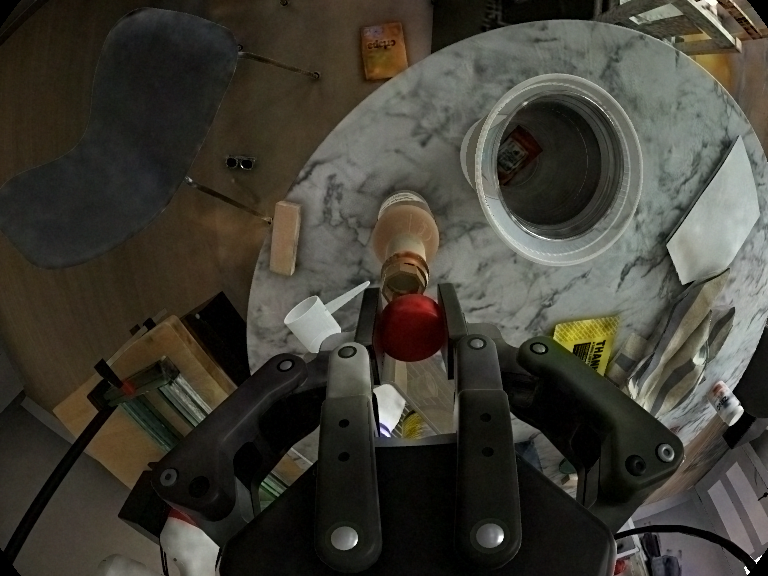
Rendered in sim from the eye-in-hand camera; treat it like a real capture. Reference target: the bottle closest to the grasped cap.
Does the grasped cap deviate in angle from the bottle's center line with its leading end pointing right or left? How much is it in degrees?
right, 1 degree
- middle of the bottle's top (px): x=403, y=290
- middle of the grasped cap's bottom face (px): x=410, y=320
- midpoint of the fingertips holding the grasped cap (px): x=410, y=305
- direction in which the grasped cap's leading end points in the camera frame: [0.08, -0.44, 0.90]
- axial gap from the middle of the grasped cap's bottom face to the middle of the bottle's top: 26.7 mm
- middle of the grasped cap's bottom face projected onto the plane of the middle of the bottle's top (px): x=410, y=290
